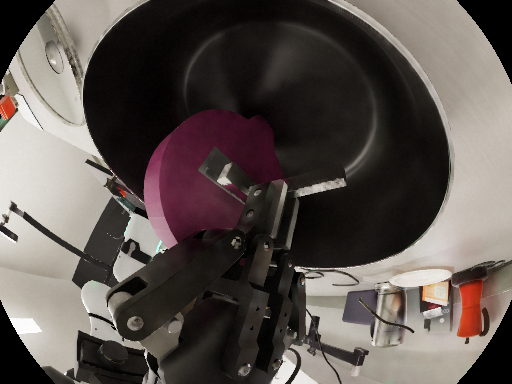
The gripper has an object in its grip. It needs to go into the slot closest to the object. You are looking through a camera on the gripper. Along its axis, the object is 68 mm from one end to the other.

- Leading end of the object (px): (247,196)
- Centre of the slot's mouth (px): (241,187)
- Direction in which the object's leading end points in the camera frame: [-0.79, 0.24, 0.56]
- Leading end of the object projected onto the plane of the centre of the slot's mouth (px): (243,197)
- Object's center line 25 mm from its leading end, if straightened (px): (276,192)
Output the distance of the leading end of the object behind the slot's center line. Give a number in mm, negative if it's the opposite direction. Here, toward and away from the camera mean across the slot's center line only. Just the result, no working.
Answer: 0.1
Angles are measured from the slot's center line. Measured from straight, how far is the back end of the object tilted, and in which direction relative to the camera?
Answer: 6°, away from the camera
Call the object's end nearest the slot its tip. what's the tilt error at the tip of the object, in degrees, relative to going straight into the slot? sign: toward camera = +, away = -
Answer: +6°
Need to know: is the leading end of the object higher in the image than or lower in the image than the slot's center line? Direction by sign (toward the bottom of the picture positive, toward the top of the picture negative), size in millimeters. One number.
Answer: 7.4
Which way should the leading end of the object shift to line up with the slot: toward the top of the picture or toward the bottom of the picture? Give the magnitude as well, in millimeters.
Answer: 7.4 mm up
